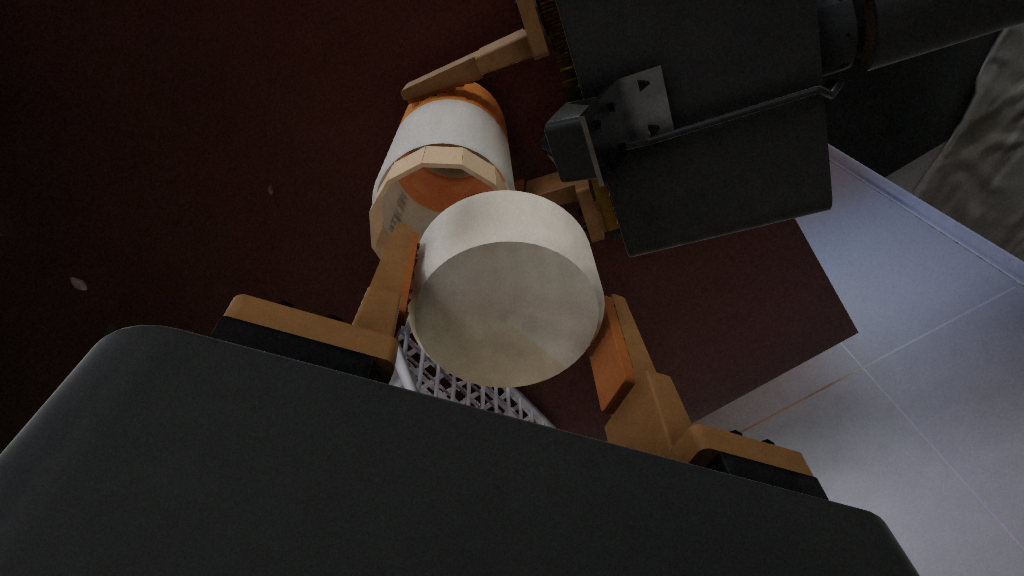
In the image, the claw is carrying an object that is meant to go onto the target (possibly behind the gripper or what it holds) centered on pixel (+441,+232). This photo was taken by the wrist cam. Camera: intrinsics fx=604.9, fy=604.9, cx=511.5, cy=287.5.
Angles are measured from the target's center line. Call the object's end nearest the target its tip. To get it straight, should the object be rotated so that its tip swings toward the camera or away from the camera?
Away from the camera
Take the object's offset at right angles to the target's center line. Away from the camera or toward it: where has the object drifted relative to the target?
Toward it
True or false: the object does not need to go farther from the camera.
False
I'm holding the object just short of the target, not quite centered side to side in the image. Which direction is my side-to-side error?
Rightward.
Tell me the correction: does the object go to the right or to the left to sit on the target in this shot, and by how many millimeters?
To the left, 19 millimeters
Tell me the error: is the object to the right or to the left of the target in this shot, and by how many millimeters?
To the right, 19 millimeters
